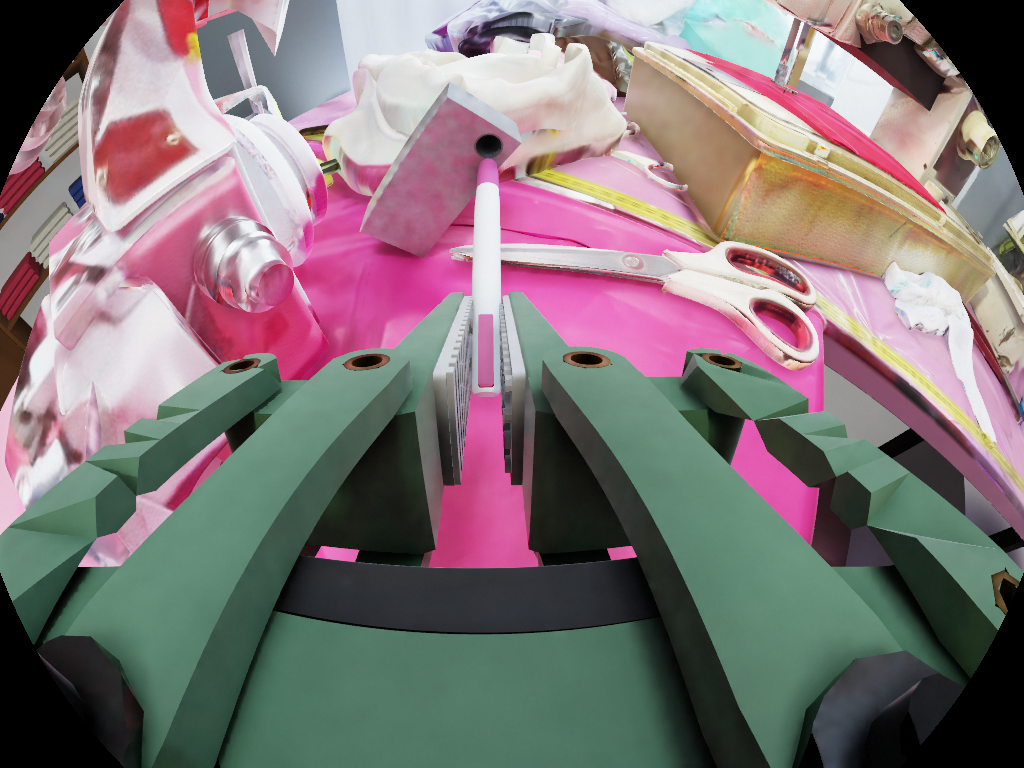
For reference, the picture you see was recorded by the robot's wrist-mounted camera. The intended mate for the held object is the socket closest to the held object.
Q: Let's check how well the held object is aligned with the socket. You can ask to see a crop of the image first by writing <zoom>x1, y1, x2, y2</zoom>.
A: <zoom>440, 130, 550, 240</zoom>
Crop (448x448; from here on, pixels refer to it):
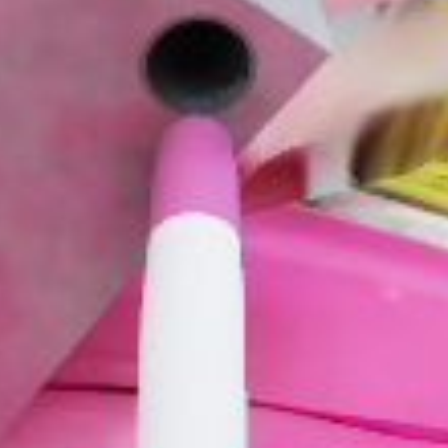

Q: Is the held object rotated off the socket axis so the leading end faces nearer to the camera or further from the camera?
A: nearer

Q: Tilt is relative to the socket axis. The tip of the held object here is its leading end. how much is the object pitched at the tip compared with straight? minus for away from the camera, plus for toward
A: +14°

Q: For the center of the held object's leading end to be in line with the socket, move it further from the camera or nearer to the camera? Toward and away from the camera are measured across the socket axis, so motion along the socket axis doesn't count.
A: nearer

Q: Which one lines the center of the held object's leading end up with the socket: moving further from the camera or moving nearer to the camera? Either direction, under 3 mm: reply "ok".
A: nearer

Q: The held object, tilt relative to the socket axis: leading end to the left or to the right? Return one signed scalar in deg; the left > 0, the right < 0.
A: -5

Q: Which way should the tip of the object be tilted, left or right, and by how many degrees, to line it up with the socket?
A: Left, 5 degrees
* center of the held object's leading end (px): (196, 130)
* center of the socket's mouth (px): (198, 65)
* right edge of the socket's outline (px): (250, 60)
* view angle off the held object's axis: 41 degrees
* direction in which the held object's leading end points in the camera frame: [-0.02, -0.96, 0.26]
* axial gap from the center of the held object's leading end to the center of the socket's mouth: 0.6 mm
